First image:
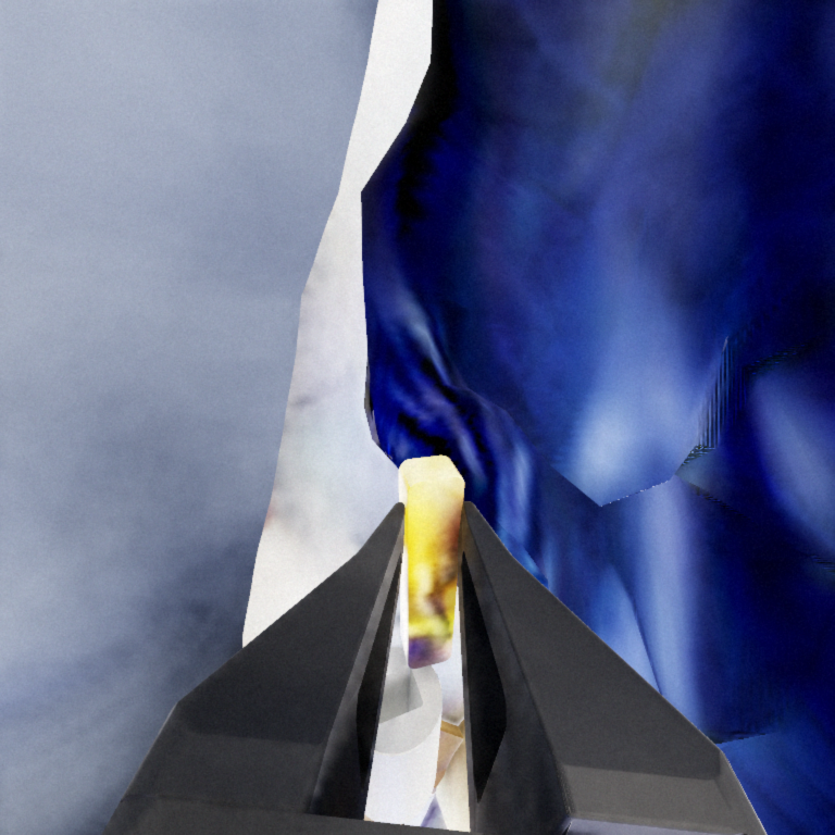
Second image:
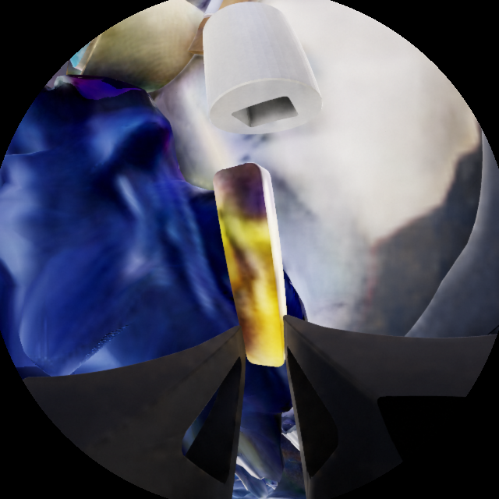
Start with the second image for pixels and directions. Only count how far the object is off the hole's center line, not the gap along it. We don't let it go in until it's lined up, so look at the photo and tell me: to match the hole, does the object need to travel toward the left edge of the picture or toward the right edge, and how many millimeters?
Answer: Toward the right edge, 11.8 mm
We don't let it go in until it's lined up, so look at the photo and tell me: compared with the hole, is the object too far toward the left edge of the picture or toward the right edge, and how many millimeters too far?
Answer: Toward the left edge, 11.8 mm
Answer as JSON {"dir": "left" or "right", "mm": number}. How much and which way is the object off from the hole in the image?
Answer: {"dir": "left", "mm": 11.8}
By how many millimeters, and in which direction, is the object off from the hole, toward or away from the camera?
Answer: 6.6 mm away from the camera
